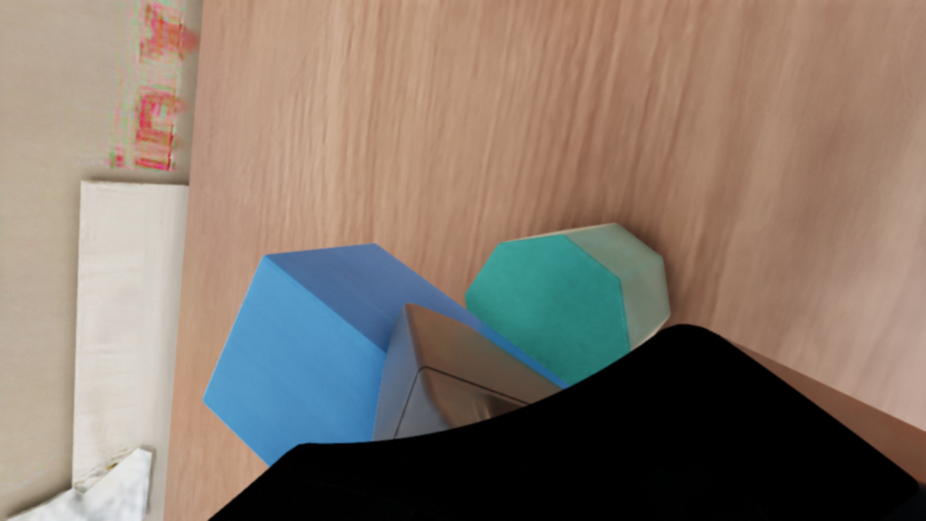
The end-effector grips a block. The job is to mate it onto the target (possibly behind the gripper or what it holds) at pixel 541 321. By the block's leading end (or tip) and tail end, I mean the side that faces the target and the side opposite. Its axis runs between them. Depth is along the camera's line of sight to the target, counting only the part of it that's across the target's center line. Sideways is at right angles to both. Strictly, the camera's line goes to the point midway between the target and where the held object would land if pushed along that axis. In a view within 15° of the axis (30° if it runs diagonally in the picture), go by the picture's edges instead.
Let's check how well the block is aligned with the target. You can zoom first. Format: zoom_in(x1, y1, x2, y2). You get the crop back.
zoom_in(300, 61, 760, 521)
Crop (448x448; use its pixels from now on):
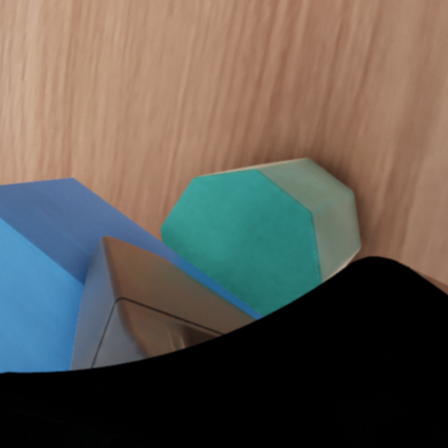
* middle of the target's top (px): (235, 254)
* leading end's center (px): (159, 325)
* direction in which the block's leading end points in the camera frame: [0.44, -0.09, 0.89]
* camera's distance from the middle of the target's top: 12.9 cm
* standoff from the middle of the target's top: 24.1 mm
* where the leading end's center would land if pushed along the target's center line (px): (213, 292)
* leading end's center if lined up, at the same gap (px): (183, 280)
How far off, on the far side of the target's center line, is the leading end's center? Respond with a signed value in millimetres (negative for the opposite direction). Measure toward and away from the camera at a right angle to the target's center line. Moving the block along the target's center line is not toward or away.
+9.2
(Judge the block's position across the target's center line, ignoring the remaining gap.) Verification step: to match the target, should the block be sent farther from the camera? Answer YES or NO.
NO
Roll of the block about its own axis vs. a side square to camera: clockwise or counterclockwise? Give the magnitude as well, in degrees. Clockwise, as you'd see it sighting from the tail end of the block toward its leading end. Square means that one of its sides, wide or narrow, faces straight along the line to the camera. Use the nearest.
counterclockwise, 23.5°
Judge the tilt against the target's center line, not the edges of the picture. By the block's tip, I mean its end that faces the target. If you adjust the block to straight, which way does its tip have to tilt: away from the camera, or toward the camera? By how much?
Toward the camera, 3.4 degrees
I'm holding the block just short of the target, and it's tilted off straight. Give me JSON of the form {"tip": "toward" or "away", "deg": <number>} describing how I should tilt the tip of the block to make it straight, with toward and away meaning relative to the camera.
{"tip": "toward", "deg": 3.4}
